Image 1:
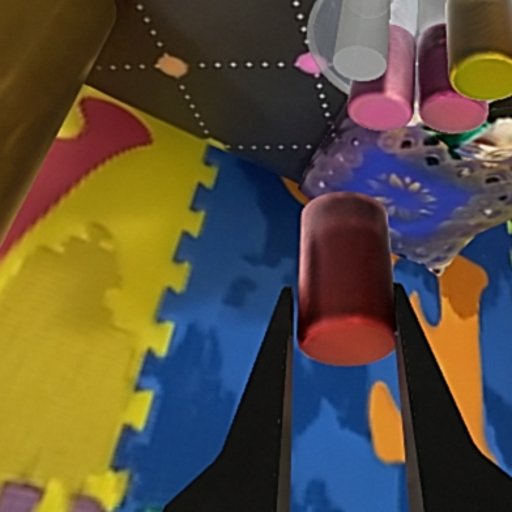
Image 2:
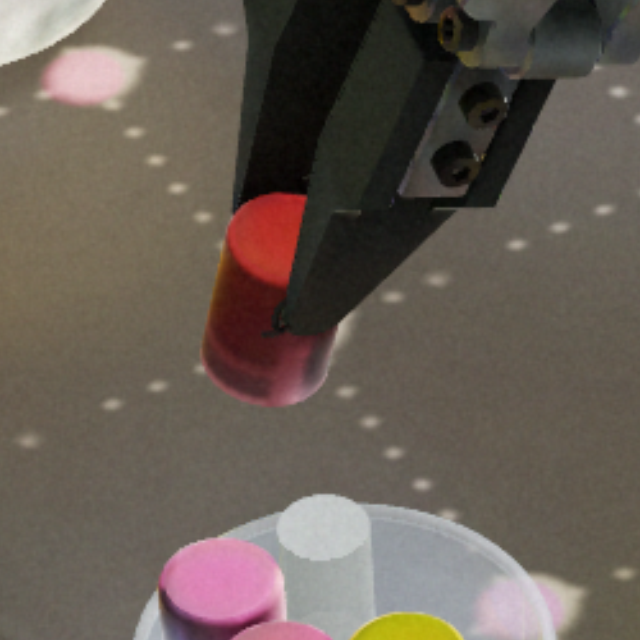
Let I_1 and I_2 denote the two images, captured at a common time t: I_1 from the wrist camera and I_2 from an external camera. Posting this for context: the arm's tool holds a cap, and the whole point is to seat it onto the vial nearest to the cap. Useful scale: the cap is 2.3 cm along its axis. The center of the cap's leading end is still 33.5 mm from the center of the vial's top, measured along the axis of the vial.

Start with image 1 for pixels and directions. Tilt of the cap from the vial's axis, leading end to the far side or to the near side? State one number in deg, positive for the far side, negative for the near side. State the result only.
+10
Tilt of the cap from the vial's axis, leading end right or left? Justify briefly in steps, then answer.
Leading end at (344, 217)
20 mm back along its center line: (347, 324)
If it were straight, that would be at (331, 331)
The difference has a component of 14.8 px right
At about 5.97 px/mm, that's 14.8 / 5.97 = 2.5 mm
Its back end leans asin(2.5 / 20) = 7° that way, so its leading end points left
So: left
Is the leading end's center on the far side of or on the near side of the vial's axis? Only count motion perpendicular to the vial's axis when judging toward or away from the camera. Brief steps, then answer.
Image 1: leading end at (344, 217), vial at (359, 64)
Image 2: leading end at (264, 358), vial at (323, 527)
Let g be the gap along the axis, d the offset away from image 1's camera, and s the offset to the right in image 1
s ≈ 0.3 mm
In image 1 it looks 30.1 mm out along the axis: 0.77 g + 0.64 d = 30.1
In image 2 it looks -6.3 mm across the axis (right is positive): -0.97 d + 0.25 s = -6.3
Solving: g = 33.6 mm, d = 6.6 mm
So: far side
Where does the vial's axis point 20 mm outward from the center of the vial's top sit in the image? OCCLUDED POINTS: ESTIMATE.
(351, 139)
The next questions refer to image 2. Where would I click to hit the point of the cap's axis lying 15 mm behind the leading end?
(281, 280)
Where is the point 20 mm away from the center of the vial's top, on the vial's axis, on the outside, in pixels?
(316, 419)
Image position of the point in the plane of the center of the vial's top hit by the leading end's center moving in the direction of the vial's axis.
(276, 540)
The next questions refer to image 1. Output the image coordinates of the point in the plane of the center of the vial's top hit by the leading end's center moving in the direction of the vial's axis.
(359, 81)
